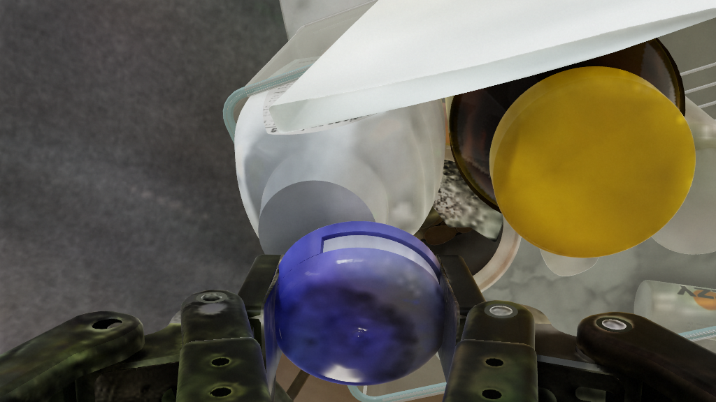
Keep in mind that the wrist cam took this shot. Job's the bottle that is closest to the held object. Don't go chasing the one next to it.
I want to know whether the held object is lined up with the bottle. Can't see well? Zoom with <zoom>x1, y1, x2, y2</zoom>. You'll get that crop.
<zoom>130, 52, 480, 402</zoom>
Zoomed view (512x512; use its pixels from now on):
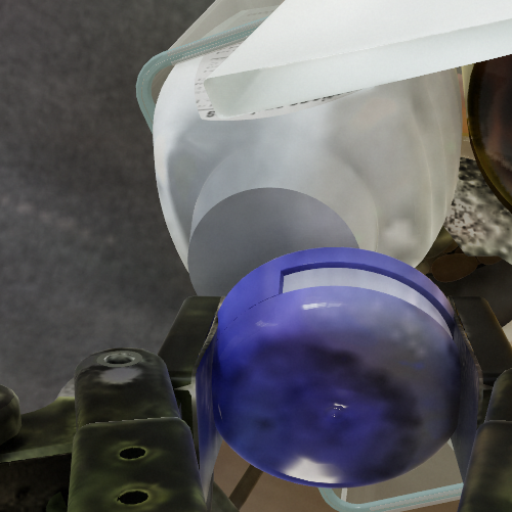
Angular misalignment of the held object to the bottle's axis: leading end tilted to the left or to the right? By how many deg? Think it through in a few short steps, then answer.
Leading end at [336, 343]
10 mm back along its center line: [335, 387]
If it were straight, that would be at [330, 378]
The difference has a component of 6.9 px to the right
At about 6.48 px/mm, that's 6.9 / 6.48 = 1.1 mm
Its back end leans asin(1.1 / 10) = 6° that way, so its leading end points to the left
So: left, 6°
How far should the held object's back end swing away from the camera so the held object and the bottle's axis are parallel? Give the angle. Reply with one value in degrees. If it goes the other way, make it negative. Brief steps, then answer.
If it were straight, the held object would be seen about 33° from end-on
It's seen about 43° from end-on
Its back end leans 43 - 33 = 10° further from the camera, so its leading end points nearer to the camera
So: -10
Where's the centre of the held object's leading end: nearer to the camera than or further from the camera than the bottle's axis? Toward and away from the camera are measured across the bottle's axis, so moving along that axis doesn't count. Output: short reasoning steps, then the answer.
Leading end at [336, 343], bottle at [274, 268]
Gap along the axis ≈ 11.9 mm
Pushed straight on, it lands at [342, 305]
Its miss has a component of 21.7 px further from the camera
Scale that way ≈ 4.99 px/mm
Offset = 21.7 / 4.99 = 4.3 mm
So: further
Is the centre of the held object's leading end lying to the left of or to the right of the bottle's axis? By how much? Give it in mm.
right, 12.9 mm
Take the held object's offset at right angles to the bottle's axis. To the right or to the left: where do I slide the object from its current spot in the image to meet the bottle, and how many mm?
To the left, 12.9 mm
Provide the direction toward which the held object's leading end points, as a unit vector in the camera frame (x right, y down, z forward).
[0.01, -0.58, 0.81]
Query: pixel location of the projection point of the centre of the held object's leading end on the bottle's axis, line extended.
[263, 303]
